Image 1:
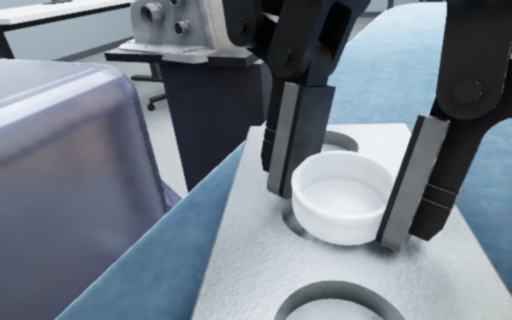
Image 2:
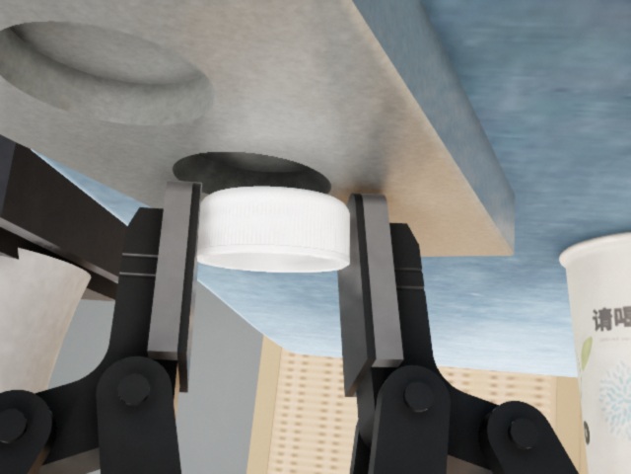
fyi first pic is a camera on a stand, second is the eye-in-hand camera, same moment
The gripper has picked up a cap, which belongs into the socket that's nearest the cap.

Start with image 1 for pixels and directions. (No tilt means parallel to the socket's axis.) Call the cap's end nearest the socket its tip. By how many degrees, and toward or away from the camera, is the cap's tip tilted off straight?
5 degrees, away from the camera.
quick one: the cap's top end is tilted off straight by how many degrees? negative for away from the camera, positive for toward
+5°
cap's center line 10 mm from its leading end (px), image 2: (273, 248)
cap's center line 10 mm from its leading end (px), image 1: (343, 188)
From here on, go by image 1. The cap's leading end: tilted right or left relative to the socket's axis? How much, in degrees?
left, 2°
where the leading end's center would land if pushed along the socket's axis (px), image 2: (276, 186)
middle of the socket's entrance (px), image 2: (252, 180)
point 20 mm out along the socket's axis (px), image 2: (241, 274)
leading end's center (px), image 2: (275, 201)
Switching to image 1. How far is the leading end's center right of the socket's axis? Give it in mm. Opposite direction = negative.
4.1
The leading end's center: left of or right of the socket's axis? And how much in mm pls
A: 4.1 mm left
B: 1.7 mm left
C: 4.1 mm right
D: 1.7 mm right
C
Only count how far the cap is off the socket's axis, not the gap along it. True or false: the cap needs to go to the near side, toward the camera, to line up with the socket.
False
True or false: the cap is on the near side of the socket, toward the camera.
True
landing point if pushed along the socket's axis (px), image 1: (340, 218)
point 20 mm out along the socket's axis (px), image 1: (330, 161)
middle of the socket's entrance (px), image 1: (328, 209)
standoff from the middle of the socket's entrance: 3.3 mm
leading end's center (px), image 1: (340, 210)
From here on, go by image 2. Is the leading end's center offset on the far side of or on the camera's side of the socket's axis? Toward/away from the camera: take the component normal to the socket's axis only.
far side
